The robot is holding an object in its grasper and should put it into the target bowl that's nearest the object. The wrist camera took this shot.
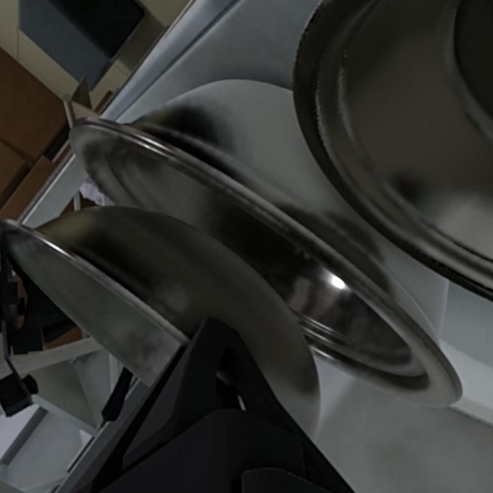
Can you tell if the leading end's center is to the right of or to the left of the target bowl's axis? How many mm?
11.1 mm left
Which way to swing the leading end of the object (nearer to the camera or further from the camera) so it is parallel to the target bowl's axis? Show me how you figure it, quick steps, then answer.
If it were straight, the object would be seen about 84° from end-on
It's seen about 71° from end-on
Its rear end leans 84 - 71 = 13° nearer to the camera, so its leading end points further from the camera
Final answer: nearer
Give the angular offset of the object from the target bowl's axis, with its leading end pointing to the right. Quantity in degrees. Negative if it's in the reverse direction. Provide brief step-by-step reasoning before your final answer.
Leading end at (213, 289)
50 mm back along its center line: (159, 355)
If it were straight, that would be at (162, 359)
The difference has a component of 3.8 px to the left
At about 1.75 px/mm, that's 3.8 / 1.75 = 2.2 mm
Its rear end leans asin(2.2 / 50) = 3° that way, so its leading end points to the right
Final answer: 3
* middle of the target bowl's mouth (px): (244, 278)
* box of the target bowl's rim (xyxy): [85, 143, 432, 395]
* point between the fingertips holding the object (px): (212, 332)
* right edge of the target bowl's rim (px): (405, 395)
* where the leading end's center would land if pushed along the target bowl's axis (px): (230, 266)
